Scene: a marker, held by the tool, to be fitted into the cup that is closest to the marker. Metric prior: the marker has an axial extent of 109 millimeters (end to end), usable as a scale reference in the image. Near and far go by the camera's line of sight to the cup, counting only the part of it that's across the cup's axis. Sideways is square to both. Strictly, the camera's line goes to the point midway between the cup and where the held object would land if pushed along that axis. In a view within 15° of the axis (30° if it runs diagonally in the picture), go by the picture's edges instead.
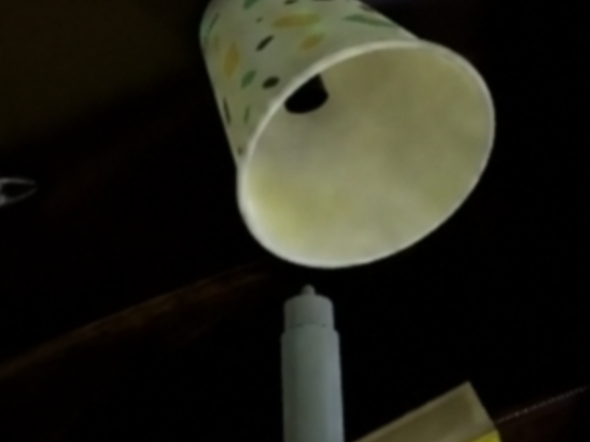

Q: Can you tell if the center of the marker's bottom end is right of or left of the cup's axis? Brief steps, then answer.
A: Leading end at (307, 286), cup at (374, 165)
Gap along the axis ≈ 30.8 mm
Pushed straight in, it lands at (274, 220)
Its miss has a component of 114.7 px left
Scale that way ≈ 3.14 px/mm
Offset = 114.7 / 3.14 = 36.5 mm
=> left
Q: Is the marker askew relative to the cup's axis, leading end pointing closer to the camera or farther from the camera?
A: closer
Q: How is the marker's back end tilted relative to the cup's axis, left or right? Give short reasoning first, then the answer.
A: Leading end at (307, 286)
30 mm back along its center line: (311, 383)
If it were straight, that would be at (345, 365)
The difference has a component of 40.4 px left
At about 3.69 px/mm, that's 40.4 / 3.69 = 10.9 mm
Its back end leans asin(10.9 / 30) = 21° that way, so its leading end points right
=> left
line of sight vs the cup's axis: 44°
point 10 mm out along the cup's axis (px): (388, 184)
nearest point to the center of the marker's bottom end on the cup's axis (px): (418, 227)
